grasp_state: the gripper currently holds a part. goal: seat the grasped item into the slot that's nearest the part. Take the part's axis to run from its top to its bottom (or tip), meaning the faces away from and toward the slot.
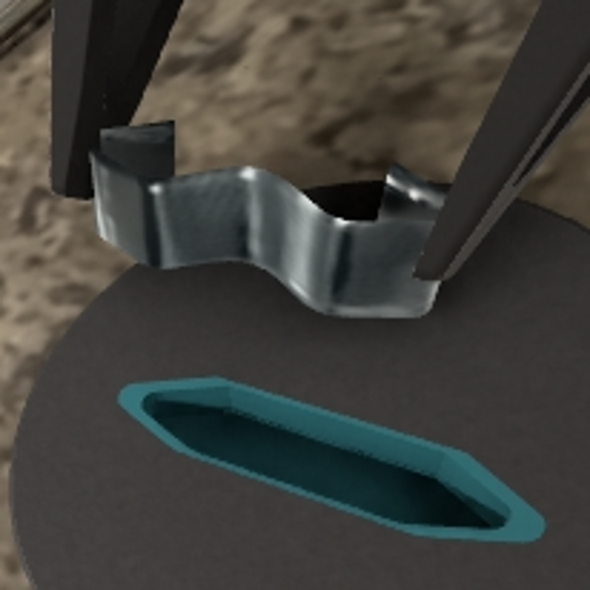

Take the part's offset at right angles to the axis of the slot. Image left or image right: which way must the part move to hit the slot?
Image right
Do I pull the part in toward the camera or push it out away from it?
Pull it in toward the camera, 37.3 mm.
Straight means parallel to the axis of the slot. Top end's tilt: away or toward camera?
away
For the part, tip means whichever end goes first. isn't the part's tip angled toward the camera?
yes
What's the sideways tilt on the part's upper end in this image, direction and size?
Right, 5.5°
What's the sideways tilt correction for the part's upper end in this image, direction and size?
Left, 5.5°
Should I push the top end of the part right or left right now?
Left
